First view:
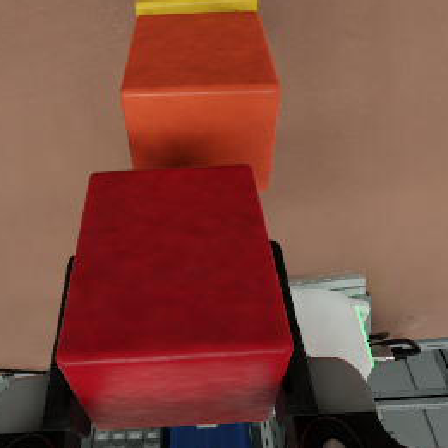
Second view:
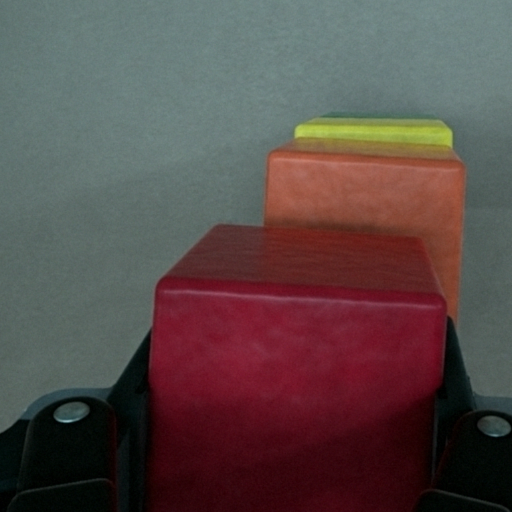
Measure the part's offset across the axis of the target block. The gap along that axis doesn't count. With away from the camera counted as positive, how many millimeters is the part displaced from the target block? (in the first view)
14.9 mm
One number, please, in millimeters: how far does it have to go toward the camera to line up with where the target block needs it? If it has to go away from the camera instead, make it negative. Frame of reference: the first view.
+14.9 mm
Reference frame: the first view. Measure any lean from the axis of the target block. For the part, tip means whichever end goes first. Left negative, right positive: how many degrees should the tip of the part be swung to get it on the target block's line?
3°
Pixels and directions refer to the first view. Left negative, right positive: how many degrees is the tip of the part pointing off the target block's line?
-3°
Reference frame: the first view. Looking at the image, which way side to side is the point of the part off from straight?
Left
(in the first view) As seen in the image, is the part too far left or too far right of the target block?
Too far left
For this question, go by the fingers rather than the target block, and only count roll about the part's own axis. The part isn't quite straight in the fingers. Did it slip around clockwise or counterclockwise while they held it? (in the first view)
It slipped around clockwise, 2 degrees.
